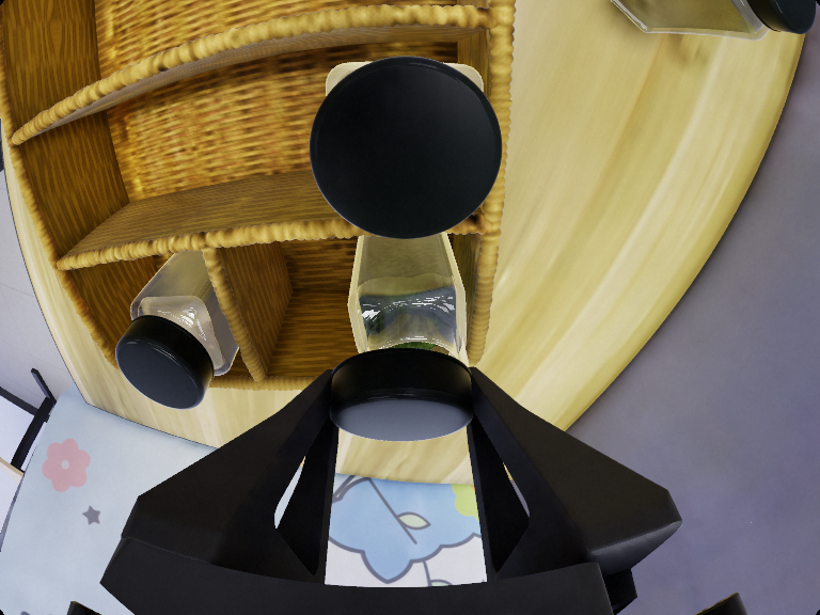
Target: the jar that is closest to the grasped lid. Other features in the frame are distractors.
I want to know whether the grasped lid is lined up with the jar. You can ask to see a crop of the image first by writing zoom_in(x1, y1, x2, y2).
zoom_in(250, 250, 540, 540)
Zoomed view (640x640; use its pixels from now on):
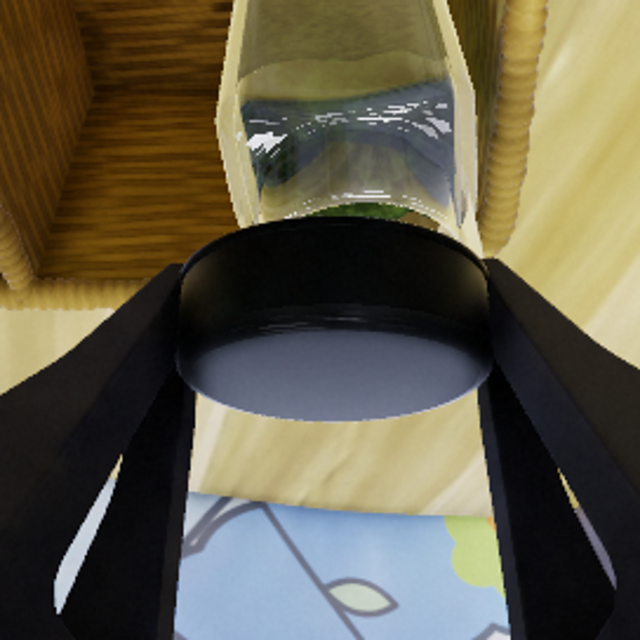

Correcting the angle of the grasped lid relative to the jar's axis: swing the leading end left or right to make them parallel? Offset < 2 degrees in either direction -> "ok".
ok

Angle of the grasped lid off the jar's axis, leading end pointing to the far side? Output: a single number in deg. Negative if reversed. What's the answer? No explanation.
-15

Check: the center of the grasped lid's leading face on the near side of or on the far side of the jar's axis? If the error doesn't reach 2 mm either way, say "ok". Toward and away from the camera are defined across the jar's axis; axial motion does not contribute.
Near side

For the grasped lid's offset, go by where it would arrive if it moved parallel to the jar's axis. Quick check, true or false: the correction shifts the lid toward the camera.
False

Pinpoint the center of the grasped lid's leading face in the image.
[334, 292]

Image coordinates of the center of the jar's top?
[360, 283]

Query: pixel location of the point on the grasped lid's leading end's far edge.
[339, 347]

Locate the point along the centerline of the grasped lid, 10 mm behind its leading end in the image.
[334, 359]

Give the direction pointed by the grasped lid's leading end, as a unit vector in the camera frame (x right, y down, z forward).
[-0.02, -0.79, 0.61]

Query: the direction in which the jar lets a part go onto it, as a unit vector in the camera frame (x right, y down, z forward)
[-0.04, -0.62, 0.79]

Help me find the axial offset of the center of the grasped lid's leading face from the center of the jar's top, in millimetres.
5.9

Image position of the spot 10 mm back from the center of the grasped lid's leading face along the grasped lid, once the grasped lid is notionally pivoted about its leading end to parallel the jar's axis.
[336, 350]

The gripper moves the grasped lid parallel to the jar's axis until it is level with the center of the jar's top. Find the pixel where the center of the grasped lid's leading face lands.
[333, 261]
